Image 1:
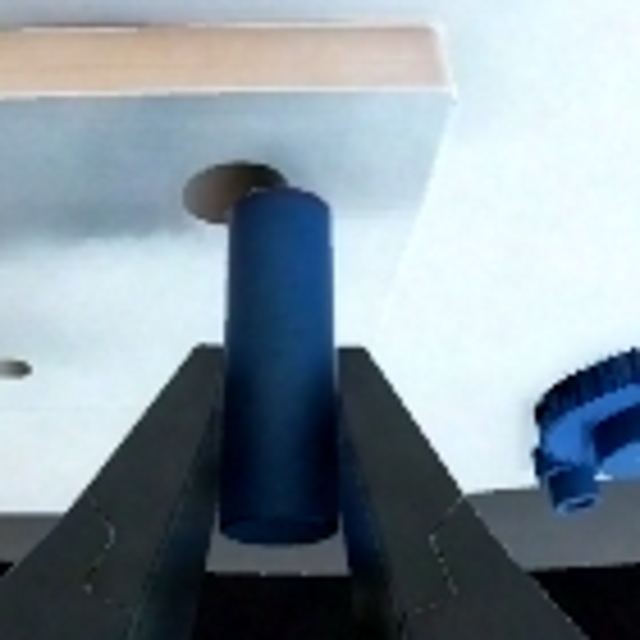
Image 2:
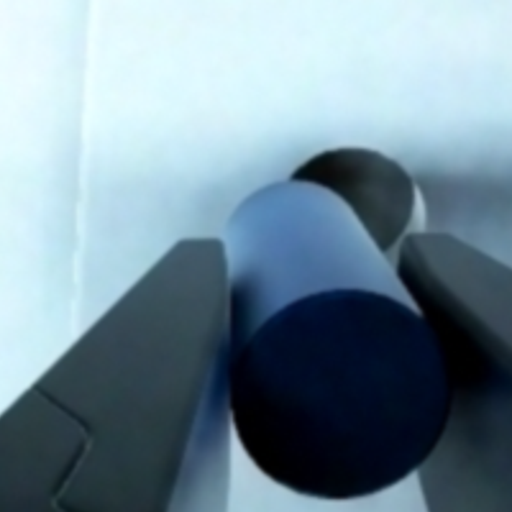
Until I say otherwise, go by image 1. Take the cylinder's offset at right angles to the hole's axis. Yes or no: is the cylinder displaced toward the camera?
Yes
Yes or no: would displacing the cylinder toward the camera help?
No
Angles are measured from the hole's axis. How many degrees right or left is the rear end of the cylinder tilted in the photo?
5° left.
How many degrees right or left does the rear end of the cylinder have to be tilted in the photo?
5° right.
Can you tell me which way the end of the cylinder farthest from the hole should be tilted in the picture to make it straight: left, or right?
Right
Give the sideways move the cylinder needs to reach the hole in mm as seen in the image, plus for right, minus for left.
-6.5 mm
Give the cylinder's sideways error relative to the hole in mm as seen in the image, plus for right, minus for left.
+6.5 mm
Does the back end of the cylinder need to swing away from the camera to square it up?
No
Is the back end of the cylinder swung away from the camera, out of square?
Yes
